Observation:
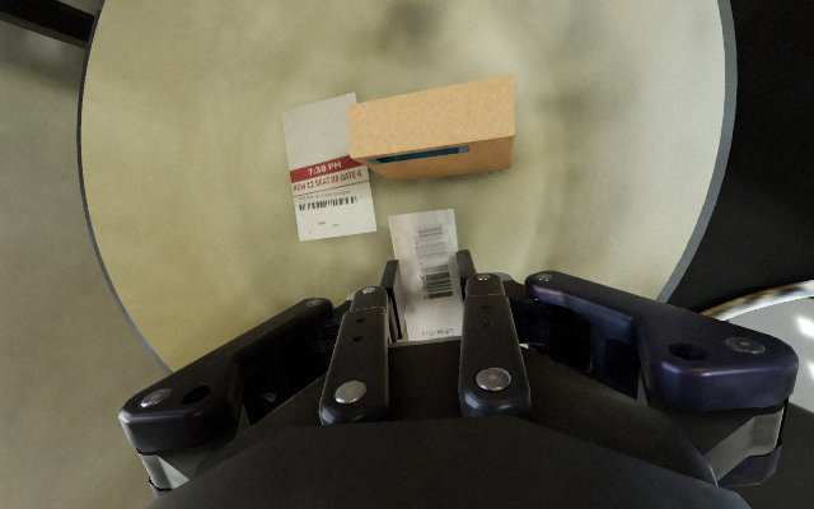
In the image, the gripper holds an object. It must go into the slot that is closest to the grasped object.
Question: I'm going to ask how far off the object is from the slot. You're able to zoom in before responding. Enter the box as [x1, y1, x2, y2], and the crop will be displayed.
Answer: [270, 120, 540, 390]
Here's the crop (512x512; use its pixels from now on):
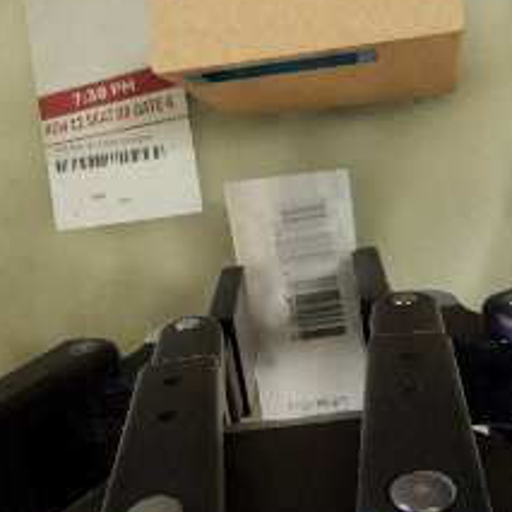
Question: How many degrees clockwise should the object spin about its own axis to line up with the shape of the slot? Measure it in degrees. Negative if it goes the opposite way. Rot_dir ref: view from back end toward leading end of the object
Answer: -10
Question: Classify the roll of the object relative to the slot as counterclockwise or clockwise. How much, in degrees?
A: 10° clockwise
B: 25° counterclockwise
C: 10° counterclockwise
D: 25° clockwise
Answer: A
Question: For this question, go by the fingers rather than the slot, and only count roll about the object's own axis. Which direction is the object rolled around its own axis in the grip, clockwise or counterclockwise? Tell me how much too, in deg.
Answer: 2° counterclockwise
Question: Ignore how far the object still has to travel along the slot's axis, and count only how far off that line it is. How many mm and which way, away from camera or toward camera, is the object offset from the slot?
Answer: 10 mm away from the camera.
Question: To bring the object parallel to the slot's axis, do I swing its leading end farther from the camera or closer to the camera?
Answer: Farther
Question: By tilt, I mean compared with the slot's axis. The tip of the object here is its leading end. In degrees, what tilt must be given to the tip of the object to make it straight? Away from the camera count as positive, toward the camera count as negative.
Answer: +6°
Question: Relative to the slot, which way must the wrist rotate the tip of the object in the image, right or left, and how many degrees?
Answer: Right, 4 degrees
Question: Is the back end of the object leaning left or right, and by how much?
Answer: Right, 4°
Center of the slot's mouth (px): (278, 68)
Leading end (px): (285, 174)
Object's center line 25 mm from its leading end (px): (297, 275)
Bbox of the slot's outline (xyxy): [197, 52, 361, 82]
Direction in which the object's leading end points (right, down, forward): [-0.13, -0.98, -0.12]
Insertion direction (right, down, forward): [-0.05, -1.00, -0.03]
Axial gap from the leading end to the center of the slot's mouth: 23 mm
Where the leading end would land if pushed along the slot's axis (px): (280, 79)
